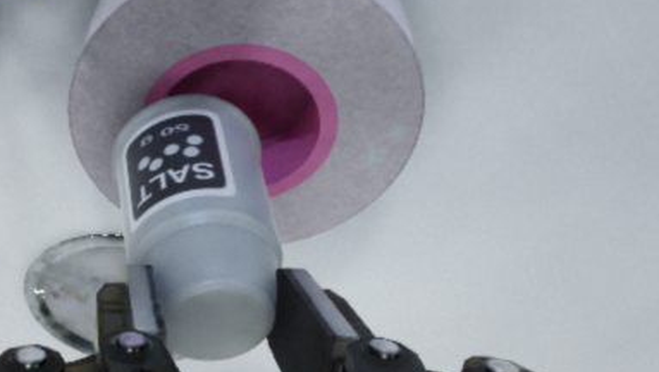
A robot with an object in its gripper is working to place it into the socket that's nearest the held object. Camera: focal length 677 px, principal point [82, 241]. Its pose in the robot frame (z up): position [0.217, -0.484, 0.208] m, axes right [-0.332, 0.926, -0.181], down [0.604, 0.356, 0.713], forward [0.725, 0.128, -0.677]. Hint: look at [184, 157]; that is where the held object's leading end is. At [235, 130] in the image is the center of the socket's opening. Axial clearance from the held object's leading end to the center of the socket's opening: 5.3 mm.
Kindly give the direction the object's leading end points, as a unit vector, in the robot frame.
[0.14, -0.13, -0.98]

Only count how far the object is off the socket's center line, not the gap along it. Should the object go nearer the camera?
Yes

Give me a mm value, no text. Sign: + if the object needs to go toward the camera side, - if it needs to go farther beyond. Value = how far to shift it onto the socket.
7

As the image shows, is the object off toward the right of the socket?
No

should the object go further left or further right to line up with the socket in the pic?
further right

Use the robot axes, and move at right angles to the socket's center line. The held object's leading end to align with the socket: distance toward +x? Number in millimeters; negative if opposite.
-13

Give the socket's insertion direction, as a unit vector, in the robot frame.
[0.00, 0.00, -1.00]

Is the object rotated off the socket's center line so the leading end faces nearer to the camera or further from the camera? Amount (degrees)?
5 degrees further

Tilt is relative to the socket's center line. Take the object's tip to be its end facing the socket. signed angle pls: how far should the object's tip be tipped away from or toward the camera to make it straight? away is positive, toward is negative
-5°

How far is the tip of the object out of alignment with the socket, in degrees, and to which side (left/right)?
10 degrees, left

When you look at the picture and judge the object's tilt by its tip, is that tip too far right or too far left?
The tip is too far left.

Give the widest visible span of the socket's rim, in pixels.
164

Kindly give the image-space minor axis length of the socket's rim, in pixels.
131

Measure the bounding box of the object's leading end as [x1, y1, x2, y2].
[111, 91, 258, 214]

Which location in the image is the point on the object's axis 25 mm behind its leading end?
[193, 206]

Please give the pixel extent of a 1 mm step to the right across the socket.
3.3

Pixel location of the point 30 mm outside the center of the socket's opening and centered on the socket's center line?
[232, 195]

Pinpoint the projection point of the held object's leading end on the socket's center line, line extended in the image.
[235, 141]

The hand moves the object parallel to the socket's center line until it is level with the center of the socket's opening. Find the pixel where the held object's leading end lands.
[186, 146]

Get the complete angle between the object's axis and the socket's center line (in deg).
11
